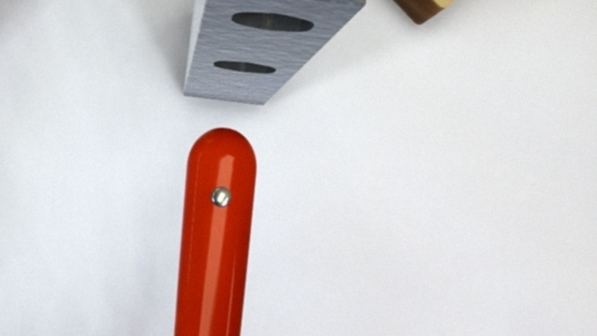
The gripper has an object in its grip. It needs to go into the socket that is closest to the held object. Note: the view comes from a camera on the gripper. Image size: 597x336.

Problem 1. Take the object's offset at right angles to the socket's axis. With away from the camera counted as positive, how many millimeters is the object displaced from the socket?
9 mm
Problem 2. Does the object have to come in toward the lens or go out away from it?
in
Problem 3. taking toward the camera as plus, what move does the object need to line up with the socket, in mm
+9 mm
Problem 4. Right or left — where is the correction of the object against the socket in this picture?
Right
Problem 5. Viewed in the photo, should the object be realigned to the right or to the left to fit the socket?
Right
